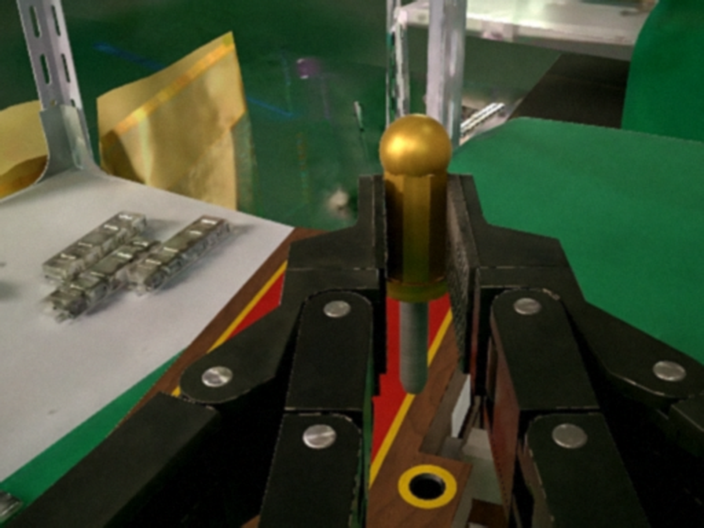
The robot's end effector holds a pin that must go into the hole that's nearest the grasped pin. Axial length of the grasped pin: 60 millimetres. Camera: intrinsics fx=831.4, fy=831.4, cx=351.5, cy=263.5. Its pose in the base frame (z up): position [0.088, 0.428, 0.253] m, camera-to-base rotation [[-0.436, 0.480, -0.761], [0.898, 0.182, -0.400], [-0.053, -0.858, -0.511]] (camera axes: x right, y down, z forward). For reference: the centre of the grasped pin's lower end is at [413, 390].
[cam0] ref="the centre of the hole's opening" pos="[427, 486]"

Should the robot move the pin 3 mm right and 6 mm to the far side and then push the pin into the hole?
Not yet. That move goes the wrong way. Swing the pin's top 8° to the near side, pivoting on its lower end. Shift the pin 3 mm right and 6 mm to the near side. Then slide it straight in.
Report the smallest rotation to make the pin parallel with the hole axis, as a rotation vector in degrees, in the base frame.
[-2, 8, 0]
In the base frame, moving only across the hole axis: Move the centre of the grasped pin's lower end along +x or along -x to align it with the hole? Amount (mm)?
+x, 4 mm
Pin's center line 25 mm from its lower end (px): [414, 284]
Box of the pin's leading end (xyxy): [402, 384, 425, 396]
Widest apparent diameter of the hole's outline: 33 px
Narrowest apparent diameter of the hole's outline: 24 px
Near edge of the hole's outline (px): [427, 498]
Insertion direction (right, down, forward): [0.05, 0.86, 0.51]
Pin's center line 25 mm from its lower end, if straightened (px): [411, 293]
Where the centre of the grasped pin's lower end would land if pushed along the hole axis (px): [415, 467]
